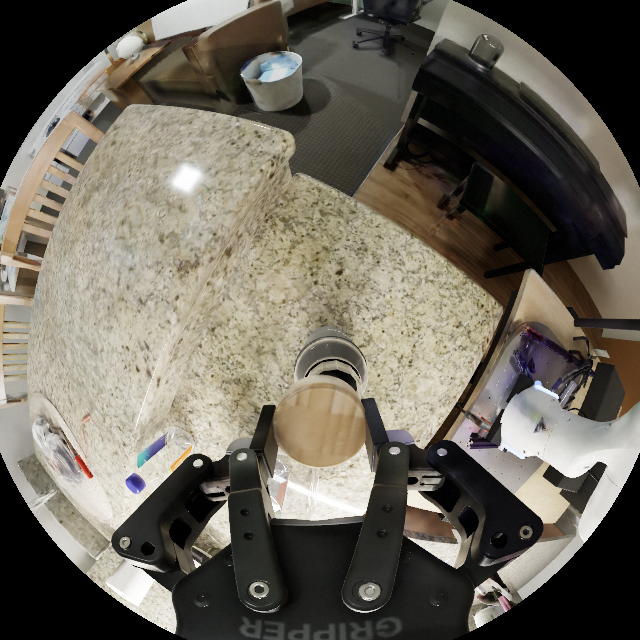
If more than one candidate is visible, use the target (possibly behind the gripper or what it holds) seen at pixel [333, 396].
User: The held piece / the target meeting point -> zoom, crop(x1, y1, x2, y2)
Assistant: crop(240, 340, 400, 500)
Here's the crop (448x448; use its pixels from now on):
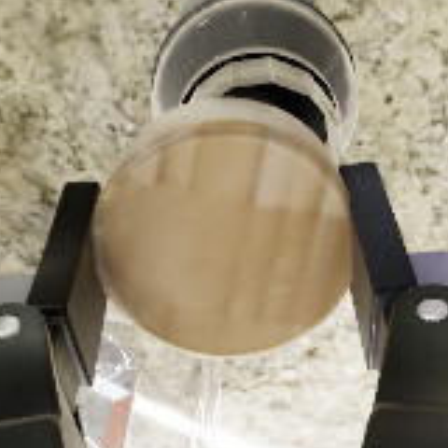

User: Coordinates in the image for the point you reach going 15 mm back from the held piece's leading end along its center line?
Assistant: (225, 236)

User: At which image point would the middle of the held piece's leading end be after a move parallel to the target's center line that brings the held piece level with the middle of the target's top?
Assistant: (228, 163)

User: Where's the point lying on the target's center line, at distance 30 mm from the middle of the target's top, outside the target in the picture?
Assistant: (267, 205)

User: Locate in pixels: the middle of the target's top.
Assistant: (261, 157)

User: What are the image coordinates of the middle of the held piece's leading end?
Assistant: (227, 208)

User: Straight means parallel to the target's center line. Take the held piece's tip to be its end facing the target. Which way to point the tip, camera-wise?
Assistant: Toward the camera.

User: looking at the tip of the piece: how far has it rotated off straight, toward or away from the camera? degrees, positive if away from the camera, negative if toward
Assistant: +3°

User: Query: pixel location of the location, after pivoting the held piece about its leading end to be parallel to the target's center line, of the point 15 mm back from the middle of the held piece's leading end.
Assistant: (226, 240)

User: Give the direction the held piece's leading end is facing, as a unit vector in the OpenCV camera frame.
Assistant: [0.02, 0.02, 1.00]

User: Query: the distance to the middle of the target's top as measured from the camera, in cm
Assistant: 17.0 cm
